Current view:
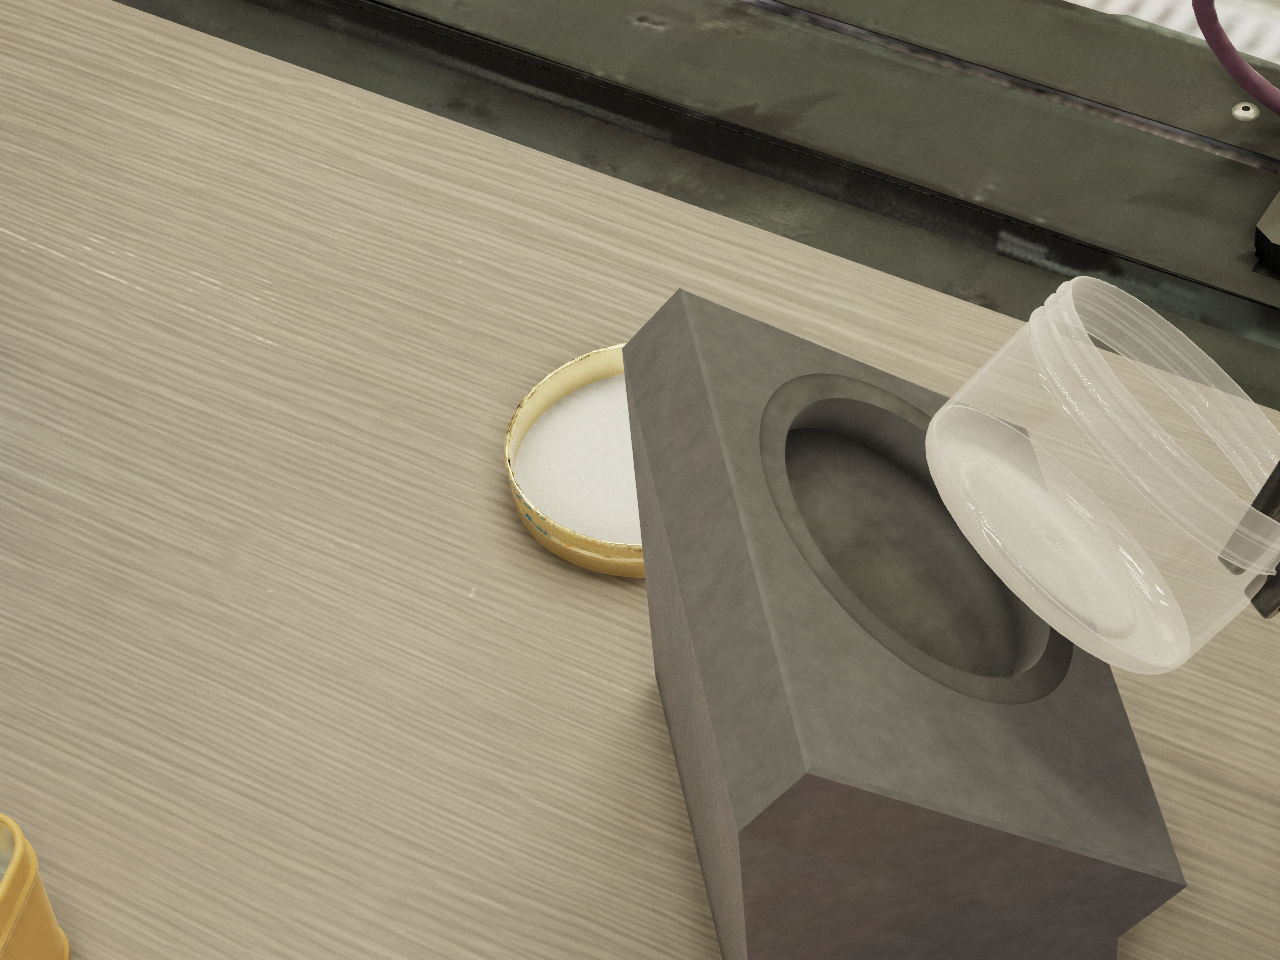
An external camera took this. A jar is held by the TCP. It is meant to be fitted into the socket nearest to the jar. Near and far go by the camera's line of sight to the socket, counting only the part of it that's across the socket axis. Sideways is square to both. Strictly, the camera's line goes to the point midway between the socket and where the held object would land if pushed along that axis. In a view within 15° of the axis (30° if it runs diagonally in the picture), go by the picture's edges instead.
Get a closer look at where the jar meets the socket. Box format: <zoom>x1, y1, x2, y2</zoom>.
<zoom>570, 230, 1280, 940</zoom>
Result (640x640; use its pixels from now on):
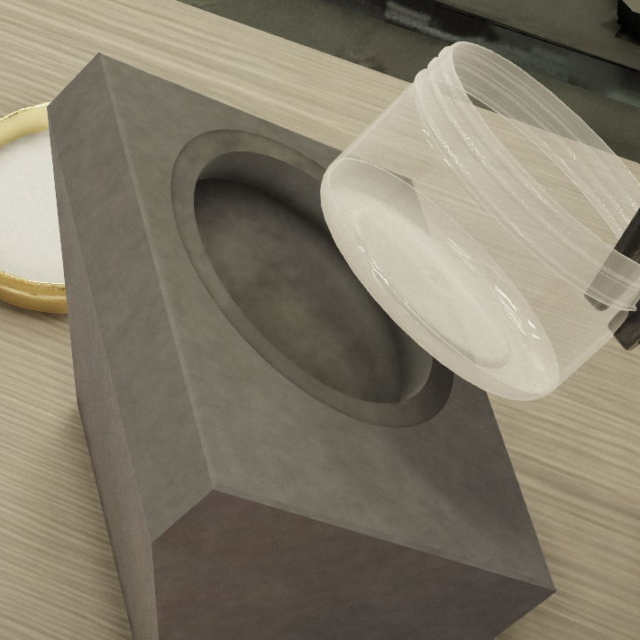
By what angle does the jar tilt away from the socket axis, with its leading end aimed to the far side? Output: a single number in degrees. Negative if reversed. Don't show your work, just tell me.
-10.3
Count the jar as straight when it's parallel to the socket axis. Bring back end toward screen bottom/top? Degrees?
Toward screen bottom, 2.2°
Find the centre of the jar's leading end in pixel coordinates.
(425,291)
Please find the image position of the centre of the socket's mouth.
(315,274)
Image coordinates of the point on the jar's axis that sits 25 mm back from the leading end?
(492,227)
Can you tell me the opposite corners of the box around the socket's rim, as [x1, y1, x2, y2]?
[193, 151, 431, 403]
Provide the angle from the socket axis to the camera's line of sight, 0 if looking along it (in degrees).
60.4
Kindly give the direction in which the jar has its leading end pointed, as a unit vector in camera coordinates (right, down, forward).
[-0.64, 0.67, 0.38]
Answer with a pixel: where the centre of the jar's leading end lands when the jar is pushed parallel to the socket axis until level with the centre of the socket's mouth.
(370,339)
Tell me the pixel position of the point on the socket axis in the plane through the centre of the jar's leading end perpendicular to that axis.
(369,225)
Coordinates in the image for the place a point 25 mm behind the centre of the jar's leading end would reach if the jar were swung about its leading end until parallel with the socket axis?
(490,234)
